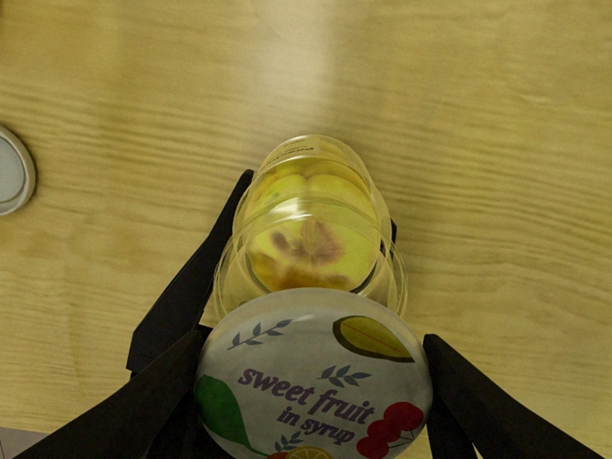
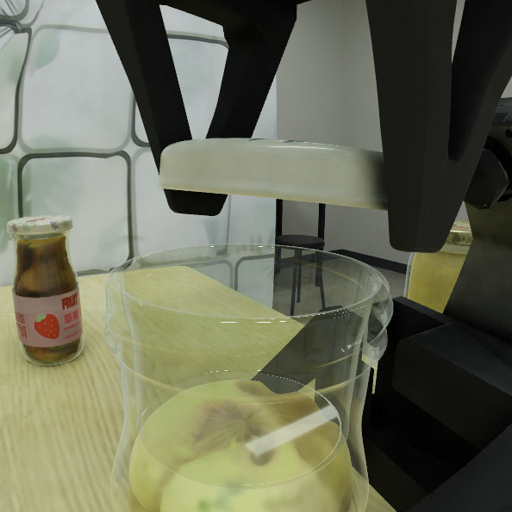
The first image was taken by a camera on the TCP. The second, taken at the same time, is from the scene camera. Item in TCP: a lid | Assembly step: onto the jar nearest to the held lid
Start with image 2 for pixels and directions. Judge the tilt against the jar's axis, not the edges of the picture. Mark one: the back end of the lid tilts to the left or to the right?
right
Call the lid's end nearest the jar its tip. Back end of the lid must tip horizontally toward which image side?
Left
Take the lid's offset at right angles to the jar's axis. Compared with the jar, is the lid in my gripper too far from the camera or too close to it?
It's too far from the camera.
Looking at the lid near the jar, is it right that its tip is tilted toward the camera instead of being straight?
Yes
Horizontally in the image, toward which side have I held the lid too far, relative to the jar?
The right.
